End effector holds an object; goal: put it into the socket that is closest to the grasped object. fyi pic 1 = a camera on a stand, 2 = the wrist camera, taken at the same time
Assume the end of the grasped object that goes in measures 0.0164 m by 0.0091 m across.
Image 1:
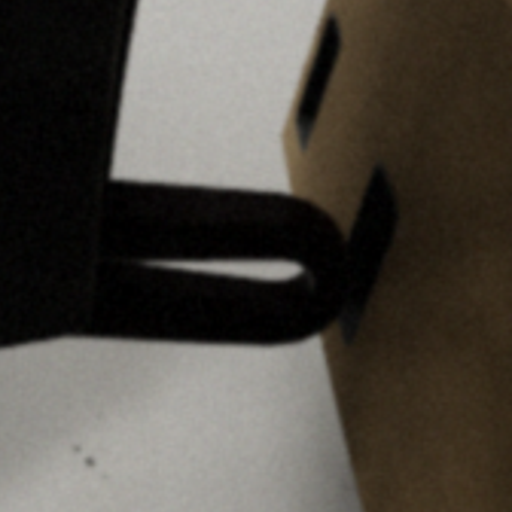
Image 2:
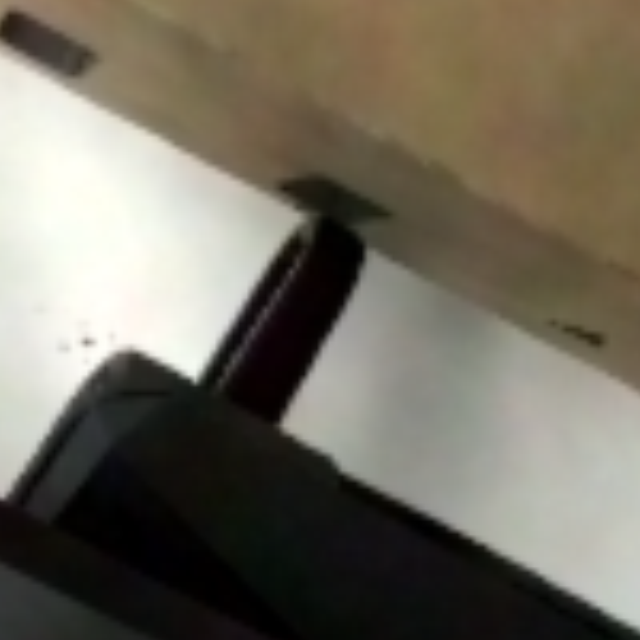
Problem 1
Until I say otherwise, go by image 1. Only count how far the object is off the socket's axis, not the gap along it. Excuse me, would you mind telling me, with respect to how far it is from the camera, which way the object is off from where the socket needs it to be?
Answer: Too near the camera

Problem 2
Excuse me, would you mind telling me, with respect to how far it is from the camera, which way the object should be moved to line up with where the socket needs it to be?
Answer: Farther from the camera

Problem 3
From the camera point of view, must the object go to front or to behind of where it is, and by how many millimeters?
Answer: To behind, 1.6 mm

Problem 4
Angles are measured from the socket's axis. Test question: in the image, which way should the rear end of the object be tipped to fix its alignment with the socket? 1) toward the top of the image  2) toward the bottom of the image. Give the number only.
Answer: 1

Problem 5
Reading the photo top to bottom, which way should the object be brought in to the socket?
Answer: Toward the top

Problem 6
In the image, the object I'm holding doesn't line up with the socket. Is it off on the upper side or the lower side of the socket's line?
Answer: lower

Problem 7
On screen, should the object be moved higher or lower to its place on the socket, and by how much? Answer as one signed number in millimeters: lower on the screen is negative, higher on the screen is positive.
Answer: +2.4 mm

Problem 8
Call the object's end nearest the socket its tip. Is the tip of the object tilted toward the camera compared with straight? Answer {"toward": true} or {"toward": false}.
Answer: {"toward": true}

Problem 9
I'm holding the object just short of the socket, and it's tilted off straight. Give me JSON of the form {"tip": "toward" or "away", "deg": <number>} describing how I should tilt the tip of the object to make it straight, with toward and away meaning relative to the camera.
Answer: {"tip": "away", "deg": 8}
